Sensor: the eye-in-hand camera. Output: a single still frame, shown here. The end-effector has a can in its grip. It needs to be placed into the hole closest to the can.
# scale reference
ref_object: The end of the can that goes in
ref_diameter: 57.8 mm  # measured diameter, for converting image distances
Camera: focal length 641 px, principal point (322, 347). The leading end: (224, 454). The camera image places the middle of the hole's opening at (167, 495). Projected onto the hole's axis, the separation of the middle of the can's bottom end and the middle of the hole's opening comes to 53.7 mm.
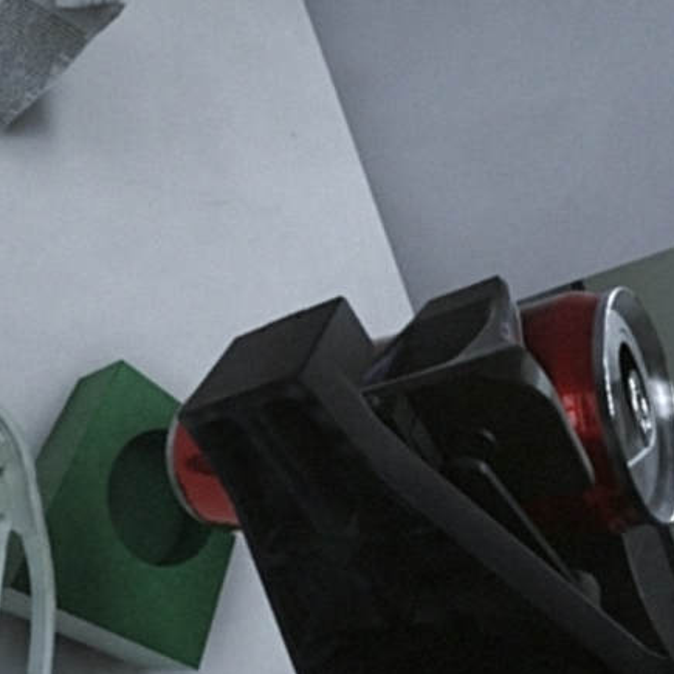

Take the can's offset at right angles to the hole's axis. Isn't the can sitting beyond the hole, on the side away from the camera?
No
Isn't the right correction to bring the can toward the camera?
No
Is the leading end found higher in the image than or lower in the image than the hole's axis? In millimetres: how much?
Higher, 10.3 mm
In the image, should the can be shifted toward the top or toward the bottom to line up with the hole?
Toward the bottom
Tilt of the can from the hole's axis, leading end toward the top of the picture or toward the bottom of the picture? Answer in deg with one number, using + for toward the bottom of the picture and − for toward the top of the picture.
-5.5
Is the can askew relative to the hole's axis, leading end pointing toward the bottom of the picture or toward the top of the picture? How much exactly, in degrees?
Up, 5.5°
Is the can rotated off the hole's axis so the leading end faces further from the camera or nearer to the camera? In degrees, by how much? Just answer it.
Further, 3.7°
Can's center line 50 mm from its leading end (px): (325, 442)
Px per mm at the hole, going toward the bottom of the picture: 2.3
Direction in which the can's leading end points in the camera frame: [-0.75, 0.18, 0.64]
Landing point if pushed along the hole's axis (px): (137, 478)
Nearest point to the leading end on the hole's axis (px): (254, 475)
